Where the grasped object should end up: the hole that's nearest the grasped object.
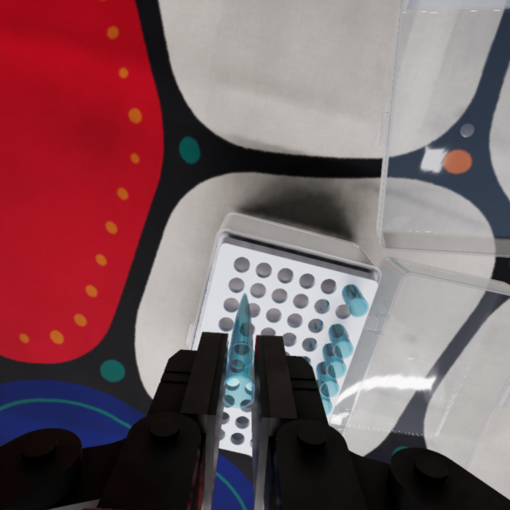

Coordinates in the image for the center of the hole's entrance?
(241, 264)

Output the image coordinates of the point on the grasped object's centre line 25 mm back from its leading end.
(243, 319)

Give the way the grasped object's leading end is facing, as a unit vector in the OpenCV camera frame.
[0.00, -0.25, 0.97]

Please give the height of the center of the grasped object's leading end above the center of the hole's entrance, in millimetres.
33.0

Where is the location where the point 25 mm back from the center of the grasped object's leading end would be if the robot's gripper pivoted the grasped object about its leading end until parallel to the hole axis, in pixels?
(242, 321)

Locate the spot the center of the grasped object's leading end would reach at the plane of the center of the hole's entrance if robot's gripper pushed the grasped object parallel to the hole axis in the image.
(247, 268)

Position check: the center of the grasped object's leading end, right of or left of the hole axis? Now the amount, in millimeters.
2.9 mm right

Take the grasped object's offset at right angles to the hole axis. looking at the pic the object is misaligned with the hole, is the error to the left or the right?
to the right

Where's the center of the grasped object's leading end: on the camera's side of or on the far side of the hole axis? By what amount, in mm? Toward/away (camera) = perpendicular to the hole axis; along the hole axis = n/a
1.4 mm to the far side

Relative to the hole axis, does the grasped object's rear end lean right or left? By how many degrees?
0.7° right

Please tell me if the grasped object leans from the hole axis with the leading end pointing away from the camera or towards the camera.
away

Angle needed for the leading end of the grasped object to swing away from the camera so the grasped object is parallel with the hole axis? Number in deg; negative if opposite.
-2.4

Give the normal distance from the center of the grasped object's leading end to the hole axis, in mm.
3.2

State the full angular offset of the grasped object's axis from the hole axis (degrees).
2.6
